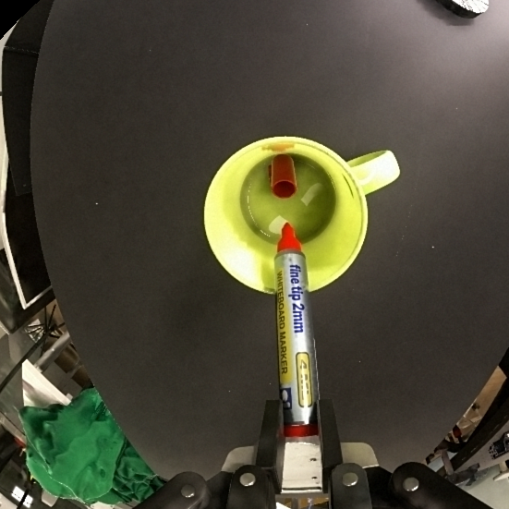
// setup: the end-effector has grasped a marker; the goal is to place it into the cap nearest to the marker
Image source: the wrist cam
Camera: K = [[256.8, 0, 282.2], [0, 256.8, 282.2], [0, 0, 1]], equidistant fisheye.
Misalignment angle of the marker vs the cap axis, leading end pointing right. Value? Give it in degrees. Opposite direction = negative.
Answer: -1

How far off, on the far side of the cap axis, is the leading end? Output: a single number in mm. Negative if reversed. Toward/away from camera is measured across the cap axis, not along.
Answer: 0.2
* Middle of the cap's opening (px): (284, 189)
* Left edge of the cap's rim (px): (273, 190)
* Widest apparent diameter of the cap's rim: 22 px
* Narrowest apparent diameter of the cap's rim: 16 px
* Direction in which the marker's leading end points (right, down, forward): [-0.05, -0.87, 0.48]
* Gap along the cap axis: 31.7 mm
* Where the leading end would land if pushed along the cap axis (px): (284, 189)
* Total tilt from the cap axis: 1 degree
